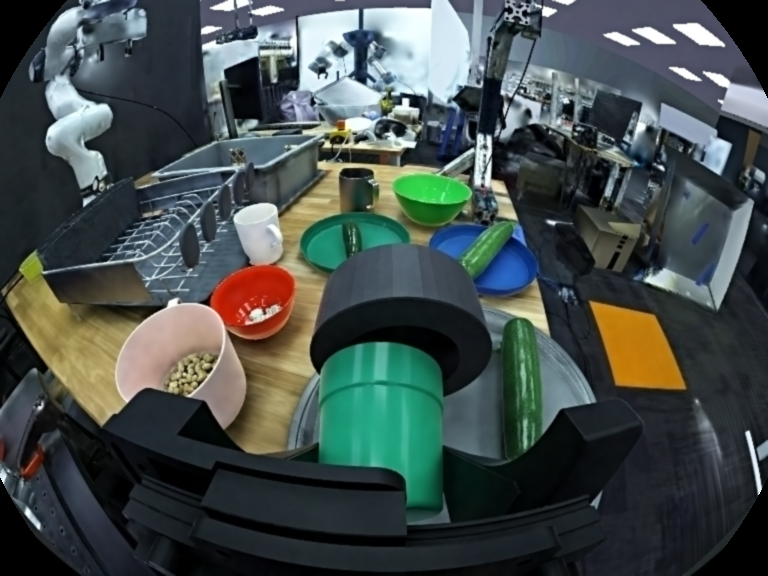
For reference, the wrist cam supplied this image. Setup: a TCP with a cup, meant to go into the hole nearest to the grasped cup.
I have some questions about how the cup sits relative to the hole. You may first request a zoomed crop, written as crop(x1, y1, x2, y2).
crop(230, 240, 520, 530)
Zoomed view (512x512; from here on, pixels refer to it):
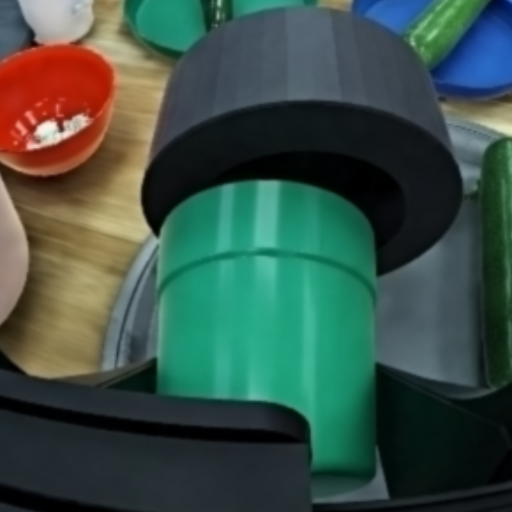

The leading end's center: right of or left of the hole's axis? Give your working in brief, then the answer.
Leading end at (266, 250), hole at (302, 220)
Gap along the axis ≈ 12.0 mm
Pushed straight in, it lands at (267, 222)
Its miss has a component of 35.0 px left
Scale that way ≈ 2.76 px/mm
Offset = 35.0 / 2.76 = 12.7 mm
So: left

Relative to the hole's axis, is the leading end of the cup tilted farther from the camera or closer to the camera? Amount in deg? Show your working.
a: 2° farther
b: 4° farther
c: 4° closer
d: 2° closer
Leading end at (266, 250)
50 mm back along its center line: (265, 383)
If it were straight, that would be at (263, 387)
The difference has a component of 3.4 px closer to the camera
At about 0.88 px/mm, that's 3.4 / 0.88 = 3.9 mm
Its rear end leans asin(3.9 / 50) = 4° that way, so its leading end points farther from the camera
So: b
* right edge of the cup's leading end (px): (373, 247)
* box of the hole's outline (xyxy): [197, 150, 407, 269]
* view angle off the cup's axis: 55°
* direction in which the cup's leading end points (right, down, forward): [0.00, -0.60, 0.80]
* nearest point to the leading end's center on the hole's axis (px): (303, 248)
